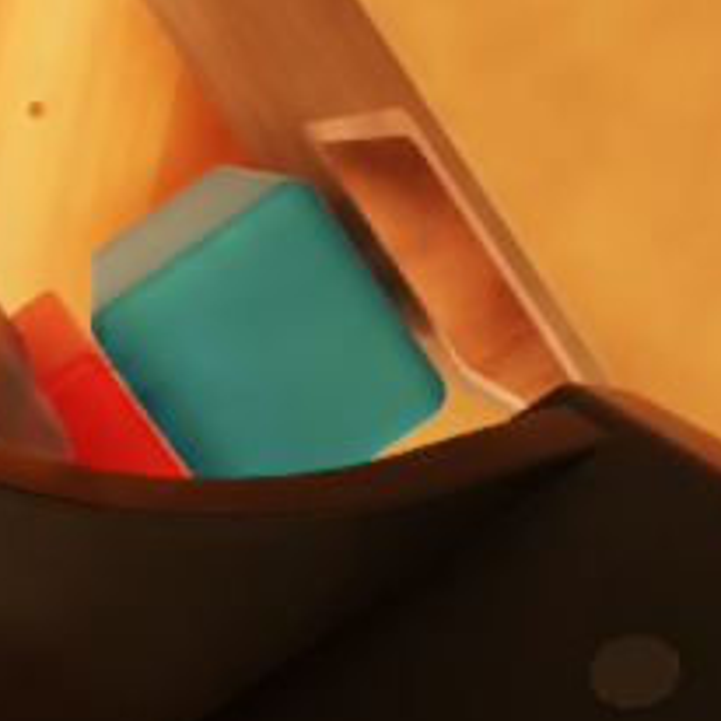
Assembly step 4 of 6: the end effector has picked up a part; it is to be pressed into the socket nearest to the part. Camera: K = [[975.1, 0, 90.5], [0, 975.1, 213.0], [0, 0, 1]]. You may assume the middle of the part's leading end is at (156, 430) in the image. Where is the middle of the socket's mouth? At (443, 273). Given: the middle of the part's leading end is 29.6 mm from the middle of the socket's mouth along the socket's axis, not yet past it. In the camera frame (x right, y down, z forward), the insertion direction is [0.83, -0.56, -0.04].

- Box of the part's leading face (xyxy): [49, 281, 300, 629]
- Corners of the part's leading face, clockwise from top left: (49, 281), (199, 485), (300, 629), (93, 349)
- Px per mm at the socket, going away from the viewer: 2.4
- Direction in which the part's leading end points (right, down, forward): [0.80, -0.59, 0.06]
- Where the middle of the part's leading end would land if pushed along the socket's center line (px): (427, 251)
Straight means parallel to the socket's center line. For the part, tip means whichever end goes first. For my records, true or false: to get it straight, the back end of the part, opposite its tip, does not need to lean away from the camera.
False
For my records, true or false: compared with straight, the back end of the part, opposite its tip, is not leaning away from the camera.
True
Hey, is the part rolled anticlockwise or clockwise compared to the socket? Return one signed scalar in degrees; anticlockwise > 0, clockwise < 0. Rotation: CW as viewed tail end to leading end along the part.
-7
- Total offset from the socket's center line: 2.4 mm
